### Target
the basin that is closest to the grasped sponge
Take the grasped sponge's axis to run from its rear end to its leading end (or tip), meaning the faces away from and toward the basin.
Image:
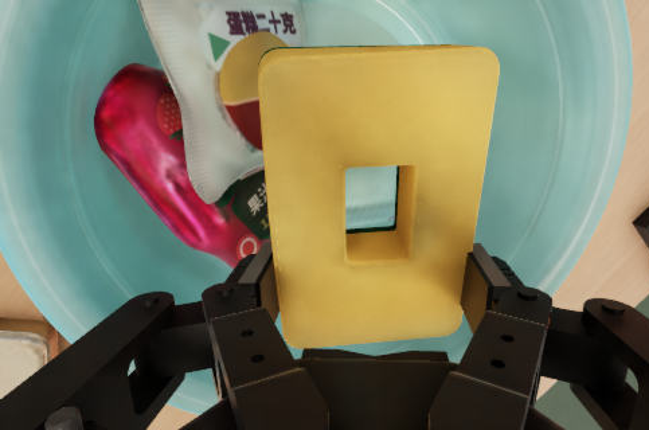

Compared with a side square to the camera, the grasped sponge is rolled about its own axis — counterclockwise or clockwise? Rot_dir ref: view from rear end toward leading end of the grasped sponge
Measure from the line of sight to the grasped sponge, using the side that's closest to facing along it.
clockwise
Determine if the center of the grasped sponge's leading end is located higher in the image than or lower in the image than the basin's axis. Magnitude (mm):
lower, 0.8 mm
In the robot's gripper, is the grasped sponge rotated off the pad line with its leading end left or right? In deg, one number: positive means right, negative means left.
-9.6
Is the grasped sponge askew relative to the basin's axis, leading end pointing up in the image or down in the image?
up
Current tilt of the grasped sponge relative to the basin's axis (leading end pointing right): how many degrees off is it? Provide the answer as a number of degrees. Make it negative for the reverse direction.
6.9
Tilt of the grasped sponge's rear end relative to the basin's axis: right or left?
left
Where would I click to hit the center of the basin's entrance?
[351, 179]
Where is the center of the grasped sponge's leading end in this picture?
[364, 192]
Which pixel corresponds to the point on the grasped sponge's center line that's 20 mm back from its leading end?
[374, 218]
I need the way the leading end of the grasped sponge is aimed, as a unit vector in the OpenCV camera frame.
[-0.12, -0.47, 0.87]
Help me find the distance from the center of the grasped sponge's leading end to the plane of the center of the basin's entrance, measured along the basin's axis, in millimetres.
14.5 mm
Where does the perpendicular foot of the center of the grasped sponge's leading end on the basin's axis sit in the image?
[361, 190]
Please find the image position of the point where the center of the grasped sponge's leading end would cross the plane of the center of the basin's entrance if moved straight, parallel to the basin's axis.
[354, 180]
